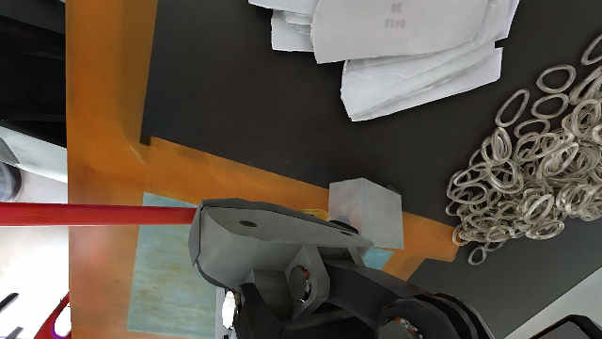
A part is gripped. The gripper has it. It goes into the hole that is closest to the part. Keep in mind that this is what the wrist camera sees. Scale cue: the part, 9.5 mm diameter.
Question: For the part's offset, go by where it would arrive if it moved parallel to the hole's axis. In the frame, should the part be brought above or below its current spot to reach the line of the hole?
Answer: Below
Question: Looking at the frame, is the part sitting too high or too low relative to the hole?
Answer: Too high
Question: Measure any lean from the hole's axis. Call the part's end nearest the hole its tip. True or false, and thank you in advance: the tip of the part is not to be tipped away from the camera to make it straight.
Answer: True
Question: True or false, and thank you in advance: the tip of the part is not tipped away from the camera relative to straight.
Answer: False
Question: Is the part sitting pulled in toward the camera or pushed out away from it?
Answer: Pushed out away from the camera, 3.9 mm.
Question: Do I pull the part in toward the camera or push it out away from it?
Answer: Pull it in toward the camera, 3.9 mm.
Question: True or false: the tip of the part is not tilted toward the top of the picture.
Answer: False
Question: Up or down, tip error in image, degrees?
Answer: Up 8°
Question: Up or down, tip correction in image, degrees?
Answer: Down 8°
